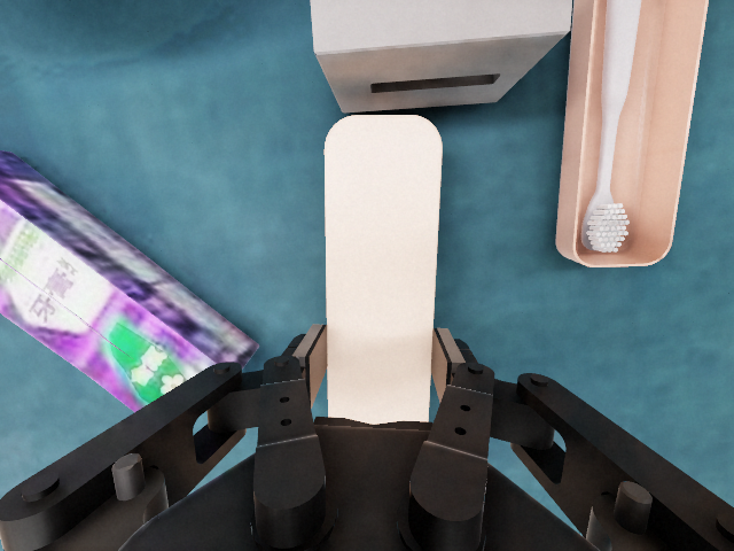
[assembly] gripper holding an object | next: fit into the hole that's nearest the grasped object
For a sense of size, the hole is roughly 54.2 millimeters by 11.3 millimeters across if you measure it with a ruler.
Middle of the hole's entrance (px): (433, 83)
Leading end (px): (383, 116)
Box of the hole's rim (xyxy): [369, 73, 502, 93]
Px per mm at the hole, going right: 2.4
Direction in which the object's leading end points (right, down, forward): [0.01, -0.98, -0.19]
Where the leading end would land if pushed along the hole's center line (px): (382, 81)
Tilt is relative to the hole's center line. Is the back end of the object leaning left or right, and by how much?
Left, 3°
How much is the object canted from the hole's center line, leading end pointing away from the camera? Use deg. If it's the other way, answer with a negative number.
1
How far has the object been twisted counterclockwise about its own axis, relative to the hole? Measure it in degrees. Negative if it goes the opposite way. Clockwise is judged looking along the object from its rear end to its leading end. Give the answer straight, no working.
0
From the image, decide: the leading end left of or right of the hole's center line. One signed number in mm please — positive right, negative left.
-21.5
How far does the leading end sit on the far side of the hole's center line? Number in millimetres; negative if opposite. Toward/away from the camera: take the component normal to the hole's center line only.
-8.2
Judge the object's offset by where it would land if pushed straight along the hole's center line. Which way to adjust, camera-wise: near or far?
Far.
